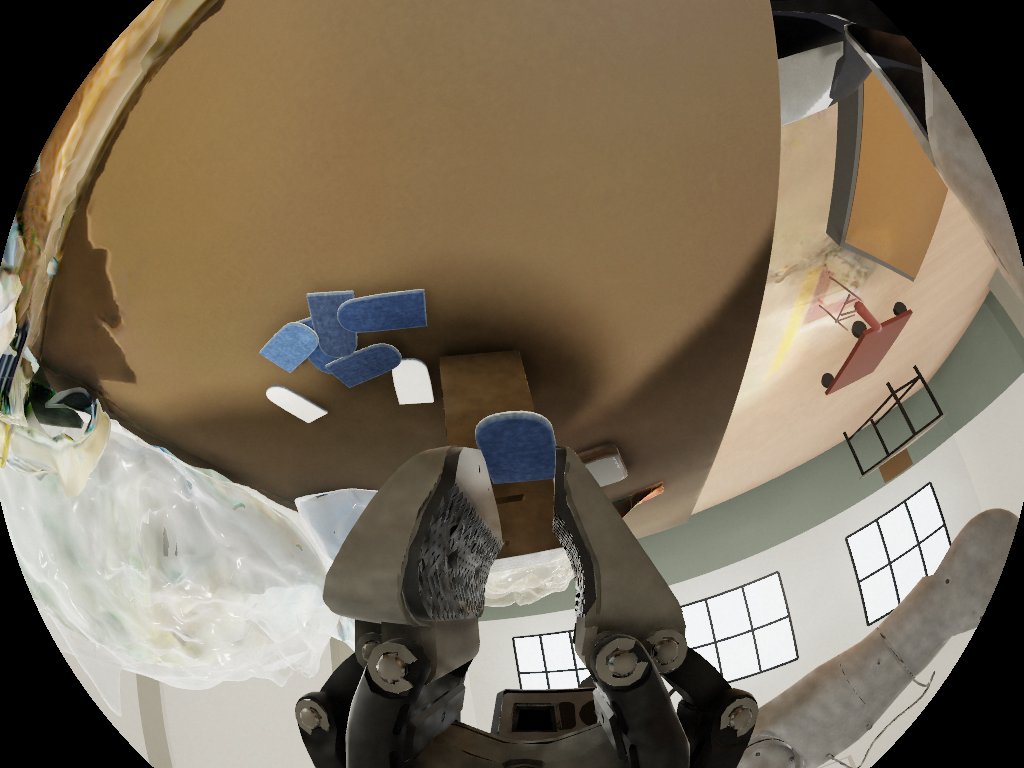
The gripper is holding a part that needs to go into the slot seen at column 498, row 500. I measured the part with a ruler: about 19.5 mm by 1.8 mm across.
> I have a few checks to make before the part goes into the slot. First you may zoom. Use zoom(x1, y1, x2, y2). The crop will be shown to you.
zoom(420, 390, 610, 580)
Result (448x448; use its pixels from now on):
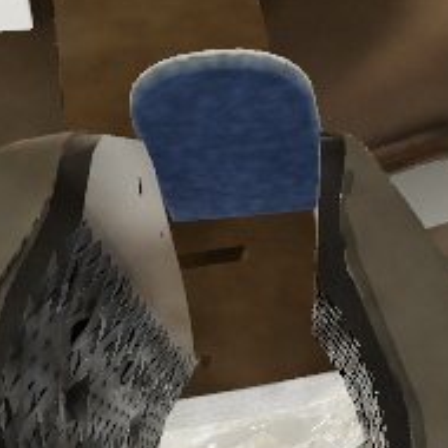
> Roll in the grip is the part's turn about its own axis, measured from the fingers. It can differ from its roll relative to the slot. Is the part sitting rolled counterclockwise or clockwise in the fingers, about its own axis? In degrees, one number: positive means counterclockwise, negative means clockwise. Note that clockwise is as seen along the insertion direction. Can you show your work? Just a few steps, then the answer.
Across its leading end, its midline runs from [173, 215] to [326, 202]
Square in the fingers, that would run from [173, 213] to [327, 205]
So it's rolled about 2° counterclockwise
Answer: +2
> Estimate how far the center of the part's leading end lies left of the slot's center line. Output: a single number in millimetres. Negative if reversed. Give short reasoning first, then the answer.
Leading end at [249, 209], slot at [185, 261]
Gap along the axis ≈ 29.7 mm
Pushed straight in, it lands at [225, 277]
Its miss has a component of 43.2 px right
Scale that way ≈ 6.39 px/mm
Offset = 43.2 / 6.39 = 6.8 mm
Answer: -6.8
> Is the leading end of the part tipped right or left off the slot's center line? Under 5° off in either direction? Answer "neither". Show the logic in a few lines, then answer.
Leading end at [249, 209]
30 mm back along its center line: [219, 95]
If it were straight, that would be at [289, 94]
The difference has a component of 67.5 px left
At about 10.57 px/mm, that's 67.5 / 10.57 = 6.4 mm
Its rear end leans asin(6.4 / 30) = 12° that way, so its leading end points right
Answer: Right
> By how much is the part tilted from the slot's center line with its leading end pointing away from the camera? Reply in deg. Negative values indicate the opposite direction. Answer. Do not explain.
+3
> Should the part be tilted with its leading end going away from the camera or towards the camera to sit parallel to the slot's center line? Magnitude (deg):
Towards, 3°
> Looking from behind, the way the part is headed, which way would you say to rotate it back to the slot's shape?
Counterclockwise.
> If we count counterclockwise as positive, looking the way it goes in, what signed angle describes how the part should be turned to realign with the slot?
9°
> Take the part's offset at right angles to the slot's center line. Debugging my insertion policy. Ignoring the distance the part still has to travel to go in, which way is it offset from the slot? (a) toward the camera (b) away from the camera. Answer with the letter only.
a
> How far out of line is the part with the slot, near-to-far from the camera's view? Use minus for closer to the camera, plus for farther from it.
-0.9 mm
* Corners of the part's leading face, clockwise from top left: [173, 209], [326, 195], [327, 208], [173, 222]
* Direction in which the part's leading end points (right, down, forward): [0.13, 0.59, 0.80]
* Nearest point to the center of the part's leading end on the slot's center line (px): [199, 189]
